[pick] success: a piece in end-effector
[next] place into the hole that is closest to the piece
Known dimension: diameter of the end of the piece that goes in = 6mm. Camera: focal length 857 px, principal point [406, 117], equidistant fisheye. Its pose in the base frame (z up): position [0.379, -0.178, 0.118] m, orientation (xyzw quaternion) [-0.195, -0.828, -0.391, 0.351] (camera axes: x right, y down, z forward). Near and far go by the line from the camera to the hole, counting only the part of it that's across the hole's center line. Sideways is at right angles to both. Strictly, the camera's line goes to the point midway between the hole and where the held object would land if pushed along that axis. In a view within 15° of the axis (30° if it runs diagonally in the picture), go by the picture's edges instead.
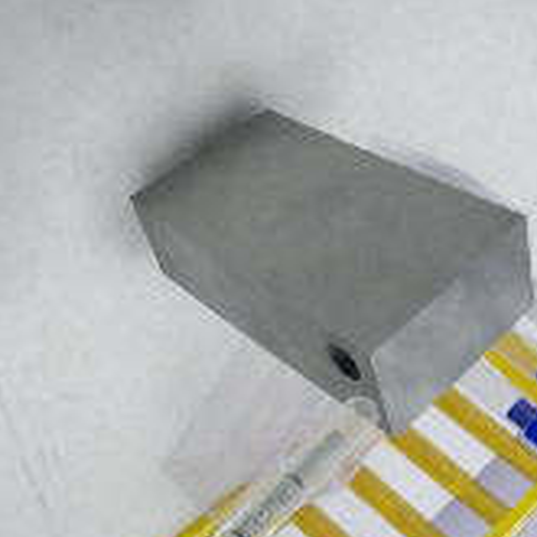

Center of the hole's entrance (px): [343, 361]
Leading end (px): [368, 405]
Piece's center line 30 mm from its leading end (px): [249, 528]
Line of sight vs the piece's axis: 56.6°
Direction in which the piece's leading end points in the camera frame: [0.54, -0.39, 0.75]
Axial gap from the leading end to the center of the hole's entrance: 0.005 m
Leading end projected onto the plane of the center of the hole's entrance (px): [387, 387]

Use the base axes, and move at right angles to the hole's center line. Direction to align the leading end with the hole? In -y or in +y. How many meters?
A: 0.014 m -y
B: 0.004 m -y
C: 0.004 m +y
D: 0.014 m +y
C

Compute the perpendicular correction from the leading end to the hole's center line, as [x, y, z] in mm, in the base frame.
[0.7, 4.1, -10.2]

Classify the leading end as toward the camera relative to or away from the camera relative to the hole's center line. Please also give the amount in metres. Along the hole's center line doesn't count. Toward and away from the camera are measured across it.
Toward, 0.007 m

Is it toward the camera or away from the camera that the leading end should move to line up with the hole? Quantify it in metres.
Away, 0.007 m

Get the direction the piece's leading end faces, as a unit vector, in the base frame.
[-0.92, 0.37, -0.14]

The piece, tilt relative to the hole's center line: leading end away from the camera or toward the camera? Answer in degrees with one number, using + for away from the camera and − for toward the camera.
13.7
